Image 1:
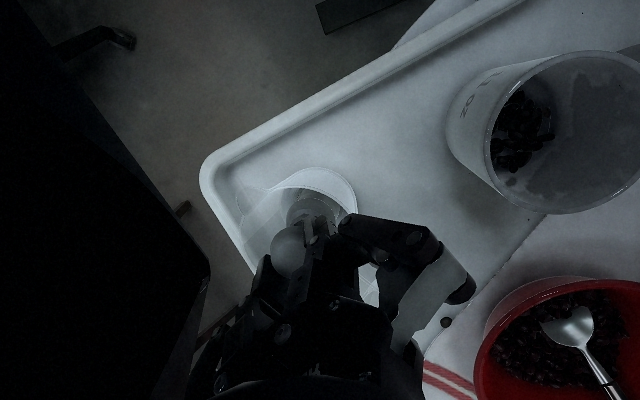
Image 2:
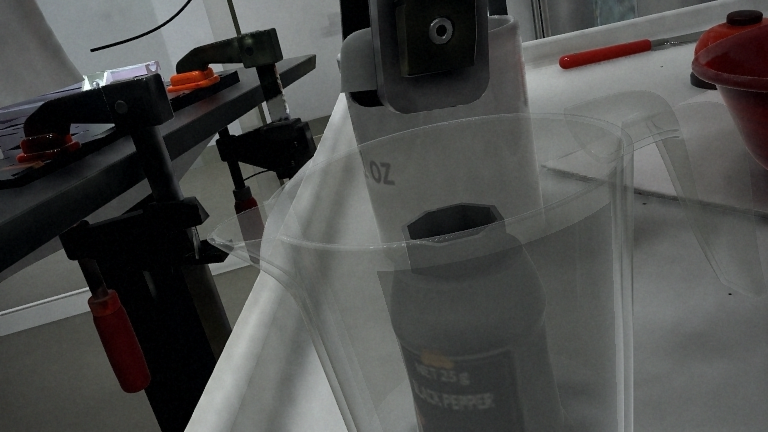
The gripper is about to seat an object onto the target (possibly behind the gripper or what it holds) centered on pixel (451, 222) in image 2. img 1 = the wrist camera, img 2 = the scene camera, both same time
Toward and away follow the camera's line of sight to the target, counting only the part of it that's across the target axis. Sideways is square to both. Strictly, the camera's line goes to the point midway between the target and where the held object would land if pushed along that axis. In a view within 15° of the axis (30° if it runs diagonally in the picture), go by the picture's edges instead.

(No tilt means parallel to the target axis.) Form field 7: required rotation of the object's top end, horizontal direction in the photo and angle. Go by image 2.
Left, 6°
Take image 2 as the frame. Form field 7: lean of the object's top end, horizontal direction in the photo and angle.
Right, 6°
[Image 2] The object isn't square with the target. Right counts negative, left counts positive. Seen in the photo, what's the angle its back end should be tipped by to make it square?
6°
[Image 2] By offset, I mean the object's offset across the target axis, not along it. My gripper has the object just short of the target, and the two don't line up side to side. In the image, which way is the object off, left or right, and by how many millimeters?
Left, 3.4 mm
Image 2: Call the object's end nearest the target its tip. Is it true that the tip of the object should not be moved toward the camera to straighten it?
Yes
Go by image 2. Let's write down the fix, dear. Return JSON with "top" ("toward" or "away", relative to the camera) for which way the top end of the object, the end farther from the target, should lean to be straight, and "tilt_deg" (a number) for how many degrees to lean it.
{"top": "toward", "tilt_deg": 10}
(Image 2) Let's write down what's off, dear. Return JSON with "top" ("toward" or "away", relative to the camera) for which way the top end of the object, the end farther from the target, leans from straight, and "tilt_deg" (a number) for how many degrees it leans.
{"top": "away", "tilt_deg": 10}
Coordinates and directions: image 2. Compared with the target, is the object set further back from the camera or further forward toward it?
Further back
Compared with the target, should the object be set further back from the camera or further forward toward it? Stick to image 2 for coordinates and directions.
Further forward
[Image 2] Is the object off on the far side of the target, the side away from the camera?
Yes
